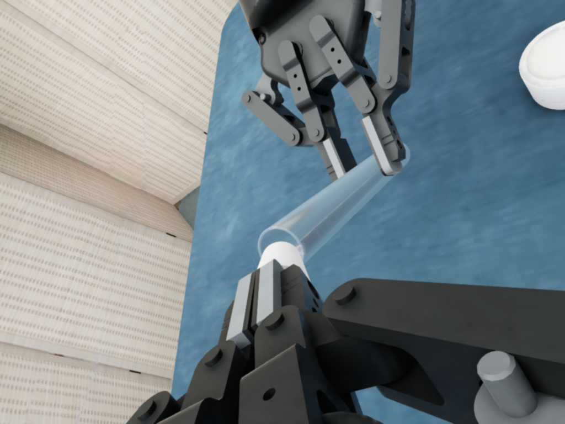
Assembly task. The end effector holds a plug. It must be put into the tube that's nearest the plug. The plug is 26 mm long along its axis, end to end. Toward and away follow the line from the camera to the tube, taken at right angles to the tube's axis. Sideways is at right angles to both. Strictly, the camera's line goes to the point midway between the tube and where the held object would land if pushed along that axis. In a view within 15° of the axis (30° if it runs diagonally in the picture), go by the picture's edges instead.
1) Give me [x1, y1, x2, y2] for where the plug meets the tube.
[230, 200, 330, 300]
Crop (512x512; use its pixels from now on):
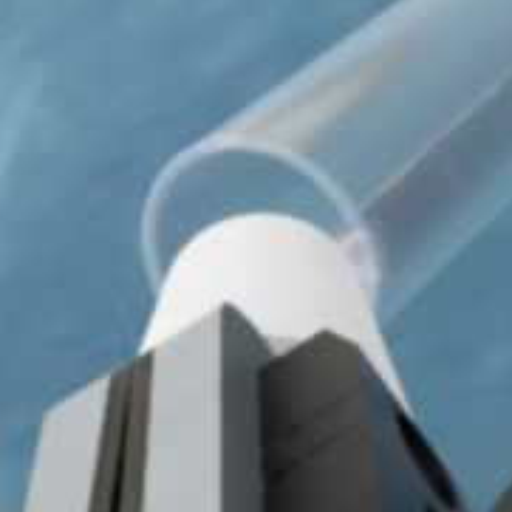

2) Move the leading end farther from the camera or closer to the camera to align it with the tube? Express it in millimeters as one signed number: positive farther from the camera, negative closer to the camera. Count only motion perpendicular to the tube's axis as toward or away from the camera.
2.5

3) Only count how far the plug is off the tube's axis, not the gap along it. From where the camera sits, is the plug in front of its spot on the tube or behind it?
in front

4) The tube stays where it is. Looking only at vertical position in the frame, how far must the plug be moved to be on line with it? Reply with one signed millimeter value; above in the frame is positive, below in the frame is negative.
+2.6 mm

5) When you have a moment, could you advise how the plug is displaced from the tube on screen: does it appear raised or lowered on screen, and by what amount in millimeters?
Lowered, 2.6 mm

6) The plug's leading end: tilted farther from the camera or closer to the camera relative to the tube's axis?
farther

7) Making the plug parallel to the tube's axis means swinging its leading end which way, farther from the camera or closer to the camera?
closer

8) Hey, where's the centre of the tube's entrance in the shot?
(255, 263)

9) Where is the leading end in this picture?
(262, 301)

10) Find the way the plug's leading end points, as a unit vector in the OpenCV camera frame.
[-0.01, -0.34, 0.94]

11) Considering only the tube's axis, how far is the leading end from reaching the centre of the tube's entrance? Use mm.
5.8 mm

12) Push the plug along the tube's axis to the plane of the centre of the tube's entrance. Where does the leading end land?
(296, 272)
